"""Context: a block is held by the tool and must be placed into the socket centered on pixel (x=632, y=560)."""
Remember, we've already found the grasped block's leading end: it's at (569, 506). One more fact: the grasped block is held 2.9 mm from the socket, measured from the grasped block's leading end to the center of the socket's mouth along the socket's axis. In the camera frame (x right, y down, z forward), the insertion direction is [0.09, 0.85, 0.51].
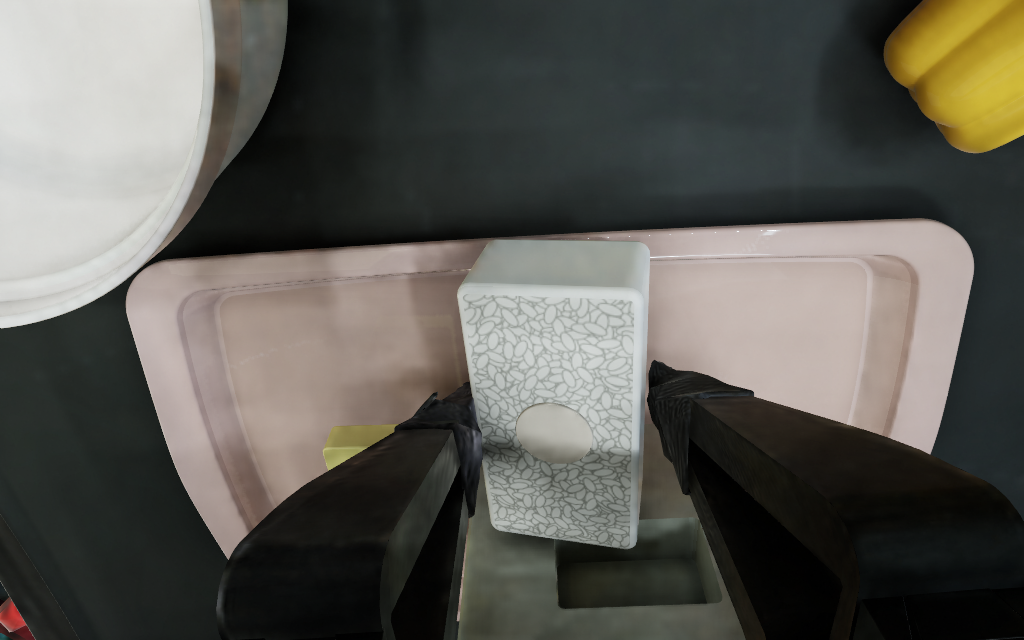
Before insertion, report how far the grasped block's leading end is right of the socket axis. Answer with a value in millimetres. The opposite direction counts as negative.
-15.2

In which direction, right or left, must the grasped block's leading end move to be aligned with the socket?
right
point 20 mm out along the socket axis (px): (633, 502)
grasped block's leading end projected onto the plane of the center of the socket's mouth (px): (570, 514)

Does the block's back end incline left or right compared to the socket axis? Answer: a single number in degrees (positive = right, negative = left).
-0.2

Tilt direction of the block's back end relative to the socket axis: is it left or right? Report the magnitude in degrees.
left, 0.2°
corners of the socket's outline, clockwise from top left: (553, 523), (698, 517), (724, 602), (557, 609)

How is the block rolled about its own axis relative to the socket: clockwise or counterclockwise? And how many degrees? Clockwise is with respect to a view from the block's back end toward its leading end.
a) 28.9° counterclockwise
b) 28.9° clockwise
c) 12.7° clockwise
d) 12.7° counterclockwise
c

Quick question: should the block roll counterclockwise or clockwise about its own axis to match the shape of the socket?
counterclockwise

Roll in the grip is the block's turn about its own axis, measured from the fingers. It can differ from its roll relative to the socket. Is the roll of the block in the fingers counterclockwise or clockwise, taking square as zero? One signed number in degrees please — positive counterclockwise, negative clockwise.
-14.9
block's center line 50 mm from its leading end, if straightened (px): (560, 347)
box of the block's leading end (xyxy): [493, 467, 641, 553]

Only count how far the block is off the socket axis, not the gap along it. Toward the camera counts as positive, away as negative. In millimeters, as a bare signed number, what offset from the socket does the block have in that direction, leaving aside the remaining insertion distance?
-13.7

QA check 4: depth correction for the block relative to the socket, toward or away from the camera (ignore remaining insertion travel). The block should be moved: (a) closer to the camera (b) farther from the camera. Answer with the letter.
a
